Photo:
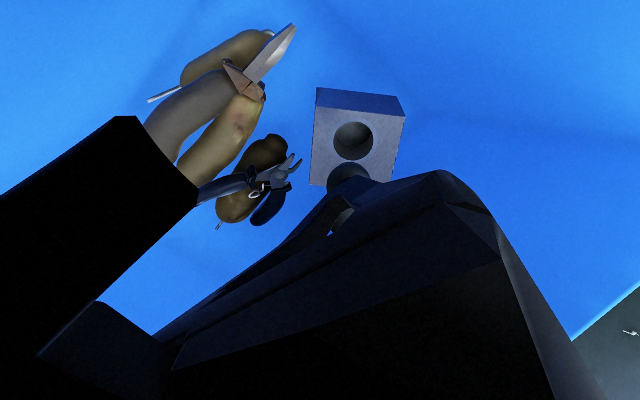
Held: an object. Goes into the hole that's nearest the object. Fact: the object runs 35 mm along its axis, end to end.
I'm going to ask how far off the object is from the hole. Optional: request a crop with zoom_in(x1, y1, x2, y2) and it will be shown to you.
zoom_in(260, 80, 430, 250)
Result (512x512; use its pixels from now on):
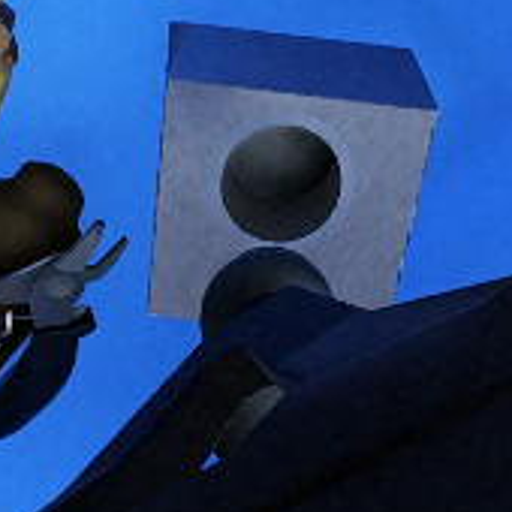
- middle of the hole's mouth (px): (280,185)
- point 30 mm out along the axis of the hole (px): (276,256)
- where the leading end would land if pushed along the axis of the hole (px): (276,202)
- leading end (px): (271,290)

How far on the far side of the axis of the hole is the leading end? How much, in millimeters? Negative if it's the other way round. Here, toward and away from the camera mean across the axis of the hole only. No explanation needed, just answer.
3.2
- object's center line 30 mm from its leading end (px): (261,401)
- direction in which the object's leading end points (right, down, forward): [0.12, -0.50, 0.86]
